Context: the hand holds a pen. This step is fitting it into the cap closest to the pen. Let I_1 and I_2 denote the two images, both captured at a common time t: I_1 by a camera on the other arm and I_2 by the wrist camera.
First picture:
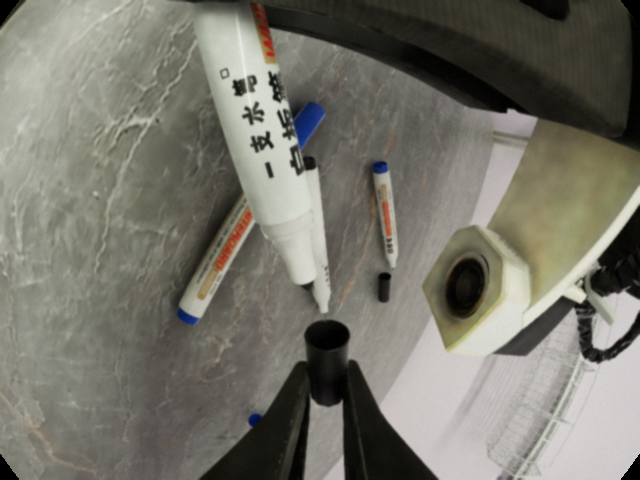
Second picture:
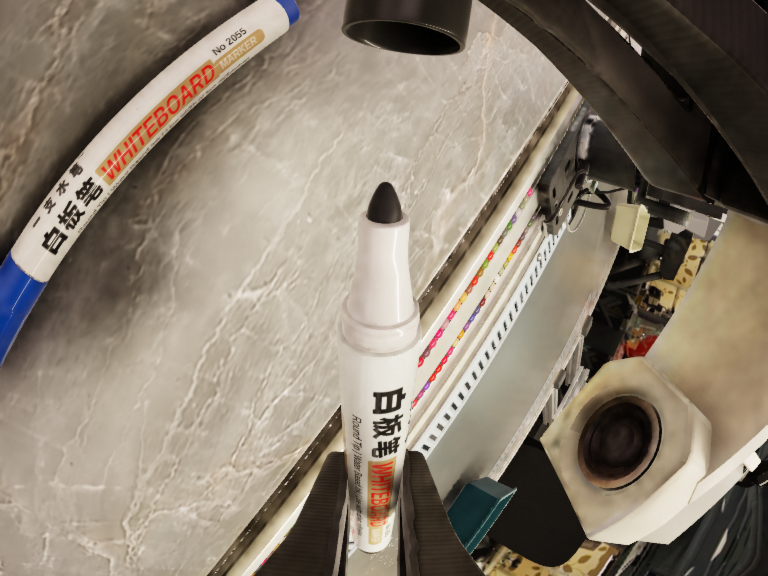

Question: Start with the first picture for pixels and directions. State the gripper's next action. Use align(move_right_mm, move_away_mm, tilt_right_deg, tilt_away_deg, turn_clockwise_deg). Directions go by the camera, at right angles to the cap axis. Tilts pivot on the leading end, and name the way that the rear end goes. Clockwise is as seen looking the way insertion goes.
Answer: align(4.6, 0.6, 11, 6, 0)
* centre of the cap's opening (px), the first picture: (327, 334)
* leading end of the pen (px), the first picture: (309, 290)
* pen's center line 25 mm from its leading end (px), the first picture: (281, 204)
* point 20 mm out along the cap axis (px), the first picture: (326, 280)
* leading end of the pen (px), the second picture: (385, 181)
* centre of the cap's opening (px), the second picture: (403, 39)
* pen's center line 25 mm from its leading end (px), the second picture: (379, 333)
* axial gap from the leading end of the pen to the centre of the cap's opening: 17.4 mm
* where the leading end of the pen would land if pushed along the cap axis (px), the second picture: (406, 49)
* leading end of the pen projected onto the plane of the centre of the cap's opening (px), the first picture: (312, 336)
